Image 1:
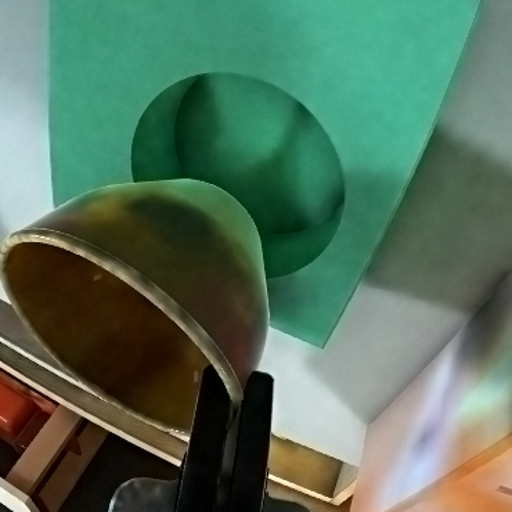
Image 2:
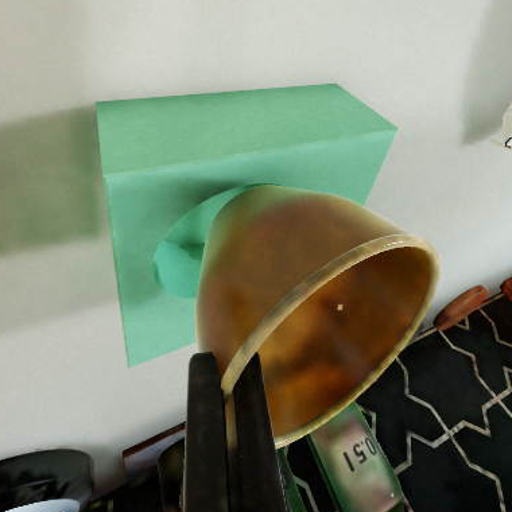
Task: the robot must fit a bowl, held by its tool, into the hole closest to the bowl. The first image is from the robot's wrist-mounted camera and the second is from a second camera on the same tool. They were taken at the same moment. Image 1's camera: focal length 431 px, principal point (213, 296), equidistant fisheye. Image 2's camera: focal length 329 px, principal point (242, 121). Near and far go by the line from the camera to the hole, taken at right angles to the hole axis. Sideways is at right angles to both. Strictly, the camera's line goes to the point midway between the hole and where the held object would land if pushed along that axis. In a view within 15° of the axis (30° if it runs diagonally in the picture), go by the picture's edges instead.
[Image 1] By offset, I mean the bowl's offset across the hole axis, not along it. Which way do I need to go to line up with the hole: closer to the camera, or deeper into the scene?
Closer to the camera.
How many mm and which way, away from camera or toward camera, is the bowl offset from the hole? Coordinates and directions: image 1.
15.3 mm away from the camera.
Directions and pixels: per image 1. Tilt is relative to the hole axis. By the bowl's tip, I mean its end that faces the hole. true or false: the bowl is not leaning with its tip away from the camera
true
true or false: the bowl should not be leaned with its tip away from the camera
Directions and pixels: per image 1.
false
